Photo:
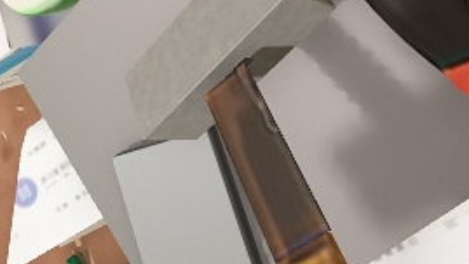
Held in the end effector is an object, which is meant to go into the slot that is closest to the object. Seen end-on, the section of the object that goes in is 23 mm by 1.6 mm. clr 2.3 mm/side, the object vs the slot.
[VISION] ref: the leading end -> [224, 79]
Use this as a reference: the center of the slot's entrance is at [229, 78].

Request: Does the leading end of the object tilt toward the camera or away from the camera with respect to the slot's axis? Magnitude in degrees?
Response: Toward, 6 degrees

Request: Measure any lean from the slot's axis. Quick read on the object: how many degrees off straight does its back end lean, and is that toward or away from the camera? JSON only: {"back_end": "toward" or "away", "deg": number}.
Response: {"back_end": "away", "deg": 6}

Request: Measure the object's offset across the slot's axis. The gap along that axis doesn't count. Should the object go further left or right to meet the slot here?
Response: right

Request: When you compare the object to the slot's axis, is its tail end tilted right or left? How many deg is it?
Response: Right, 1 degree

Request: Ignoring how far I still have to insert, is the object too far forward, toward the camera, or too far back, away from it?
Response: It's too far forward.
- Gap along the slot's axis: 0.0069 m
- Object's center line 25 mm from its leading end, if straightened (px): [250, 136]
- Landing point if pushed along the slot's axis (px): [218, 65]
